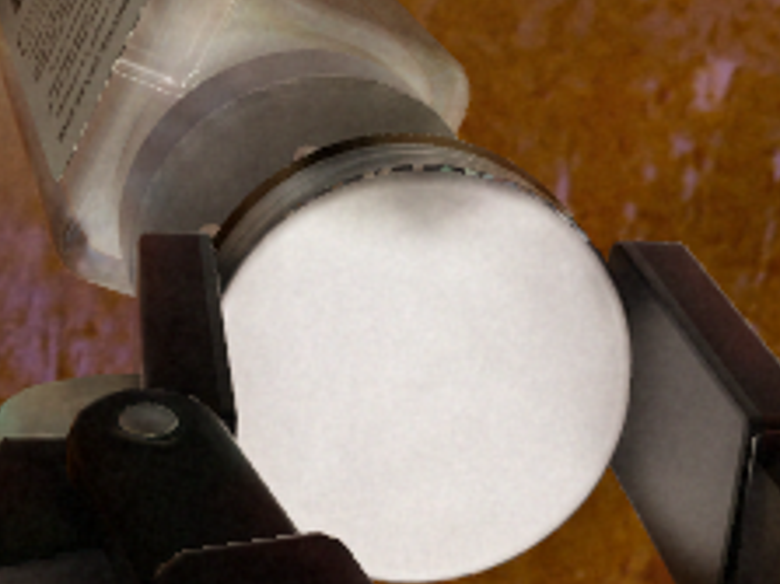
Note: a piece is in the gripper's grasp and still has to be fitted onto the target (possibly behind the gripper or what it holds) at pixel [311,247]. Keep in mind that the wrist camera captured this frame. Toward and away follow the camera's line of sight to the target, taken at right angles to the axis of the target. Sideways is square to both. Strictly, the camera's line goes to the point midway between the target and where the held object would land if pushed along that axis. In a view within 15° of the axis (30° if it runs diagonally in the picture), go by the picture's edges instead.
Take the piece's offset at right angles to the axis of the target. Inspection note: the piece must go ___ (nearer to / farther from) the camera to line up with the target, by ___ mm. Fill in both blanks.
Nearer to, 4.0 mm
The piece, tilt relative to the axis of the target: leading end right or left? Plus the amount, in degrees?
0°
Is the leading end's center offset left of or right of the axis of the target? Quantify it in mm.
right, 2.3 mm
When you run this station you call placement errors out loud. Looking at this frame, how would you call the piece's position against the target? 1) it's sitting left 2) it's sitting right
2
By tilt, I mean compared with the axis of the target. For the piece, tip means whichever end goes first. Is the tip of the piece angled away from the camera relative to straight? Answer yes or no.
yes
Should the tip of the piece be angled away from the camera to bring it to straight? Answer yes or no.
no
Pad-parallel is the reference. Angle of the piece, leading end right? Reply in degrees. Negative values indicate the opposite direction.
0
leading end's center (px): [394, 342]
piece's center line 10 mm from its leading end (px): [413, 371]
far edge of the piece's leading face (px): [500, 513]
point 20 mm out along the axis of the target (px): [365, 338]
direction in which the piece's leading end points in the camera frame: [-0.02, -0.17, 0.99]
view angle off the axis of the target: 32°
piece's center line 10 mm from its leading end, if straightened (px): [427, 393]
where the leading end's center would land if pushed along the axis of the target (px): [344, 263]
